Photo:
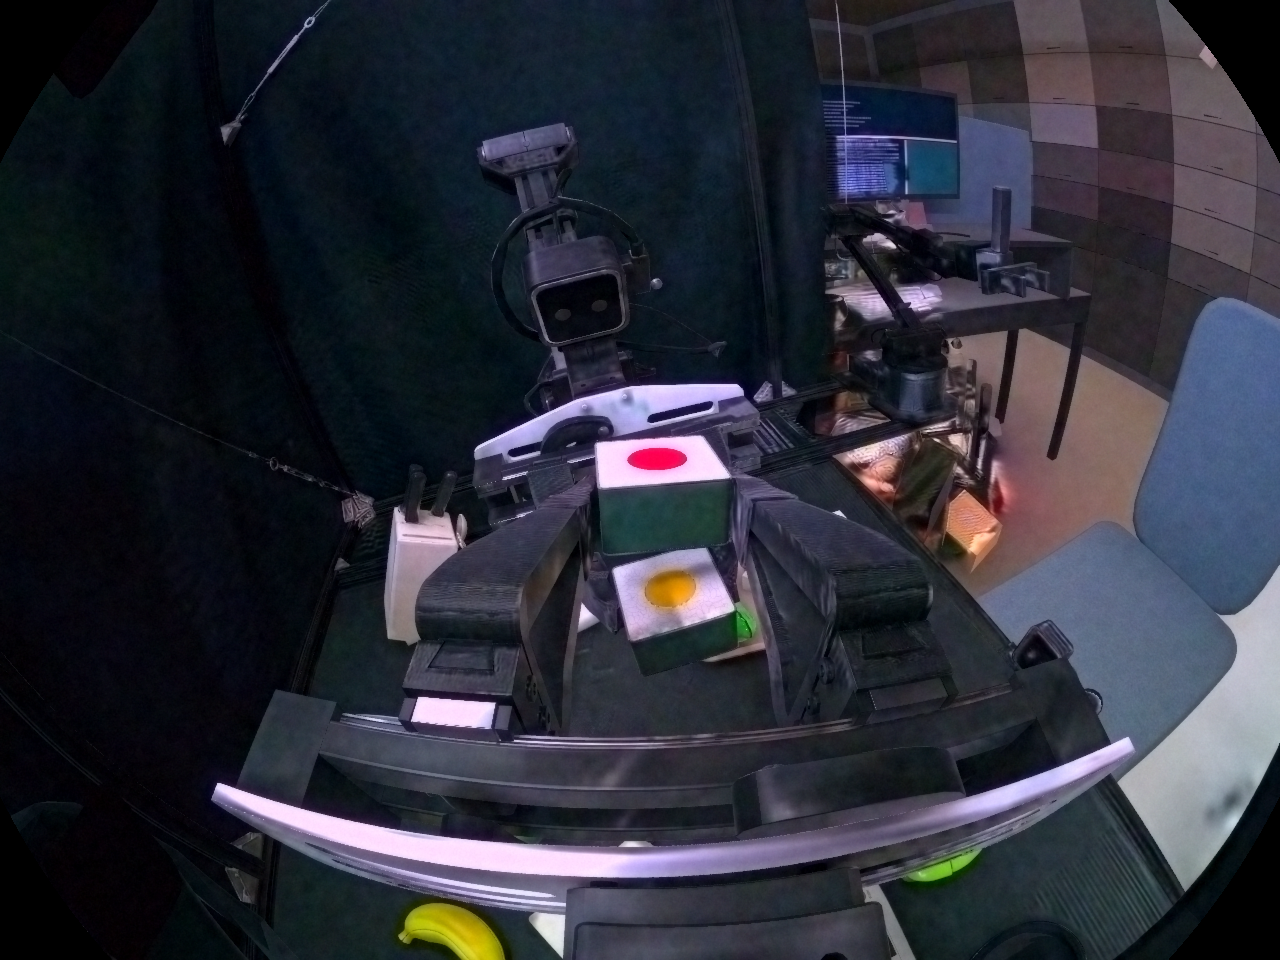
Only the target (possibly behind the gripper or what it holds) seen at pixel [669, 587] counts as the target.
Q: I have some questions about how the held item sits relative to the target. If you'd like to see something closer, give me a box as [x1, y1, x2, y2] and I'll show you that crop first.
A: [470, 380, 800, 710]
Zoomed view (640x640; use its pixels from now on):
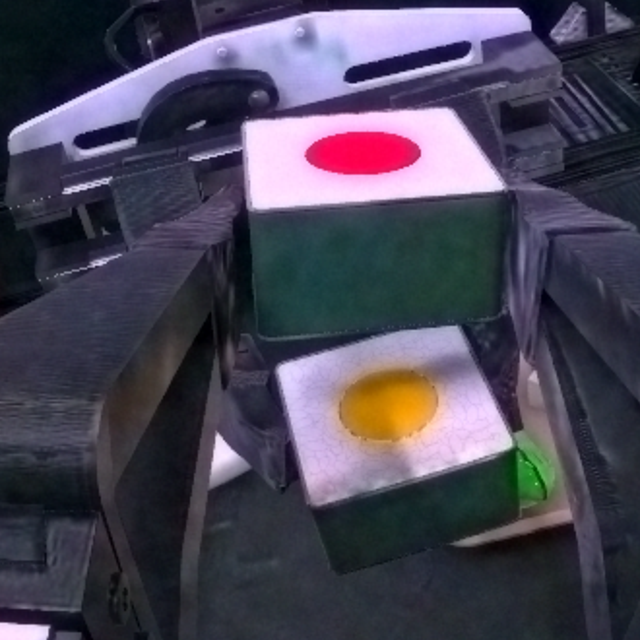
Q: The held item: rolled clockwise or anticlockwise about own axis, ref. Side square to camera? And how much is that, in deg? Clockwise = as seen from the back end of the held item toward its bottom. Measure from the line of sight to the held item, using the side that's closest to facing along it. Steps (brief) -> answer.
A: Across its bottom, its midline runs from (252, 283) to (475, 264)
Square to the camera, that would run from (253, 275) to (477, 271)
So it's rolled about 8° anticlockwise
Final answer: 8 deg anticlockwise
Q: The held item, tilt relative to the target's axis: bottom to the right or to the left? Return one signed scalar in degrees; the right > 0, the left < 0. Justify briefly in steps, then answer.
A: Bottom at (365, 273)
20 mm back along its center line: (363, 162)
If it were straight, that would be at (346, 174)
The difference has a component of 19.2 px to the right
At about 6.41 px/mm, that's 19.2 / 6.41 = 3.0 mm
Its back end leans asin(3.0 / 20) = 9° that way, so its bottom points to the left
Final answer: -9
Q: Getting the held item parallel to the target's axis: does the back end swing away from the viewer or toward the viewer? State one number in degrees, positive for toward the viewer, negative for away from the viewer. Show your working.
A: If it were straight, the held item would be seen about 51° from end-on
It's seen about 61° from end-on
Its back end leans 61 - 51 = 10° away from the viewer, so its bottom points toward the viewer
Final answer: 10
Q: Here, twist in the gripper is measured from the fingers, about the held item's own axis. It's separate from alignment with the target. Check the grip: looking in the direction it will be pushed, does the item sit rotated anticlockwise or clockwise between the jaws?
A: It sits rotated anticlockwise between the jaws.
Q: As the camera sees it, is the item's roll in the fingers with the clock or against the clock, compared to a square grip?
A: against the clock
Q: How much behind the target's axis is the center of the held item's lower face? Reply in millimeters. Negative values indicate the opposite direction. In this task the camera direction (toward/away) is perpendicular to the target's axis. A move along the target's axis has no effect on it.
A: 3.6
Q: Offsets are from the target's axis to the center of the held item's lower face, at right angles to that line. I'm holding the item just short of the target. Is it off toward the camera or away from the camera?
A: It's off away from the camera.
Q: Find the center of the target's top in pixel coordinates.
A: (387, 403)
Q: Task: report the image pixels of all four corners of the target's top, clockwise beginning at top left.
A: (270, 361), (455, 310), (522, 448), (306, 510)
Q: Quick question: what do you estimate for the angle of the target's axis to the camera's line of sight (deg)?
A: 44
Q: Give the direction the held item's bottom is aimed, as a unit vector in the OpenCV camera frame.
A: [0.03, 0.91, 0.41]
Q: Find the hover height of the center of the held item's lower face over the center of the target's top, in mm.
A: 27.7
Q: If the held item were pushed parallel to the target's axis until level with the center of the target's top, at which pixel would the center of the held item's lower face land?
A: (387, 388)
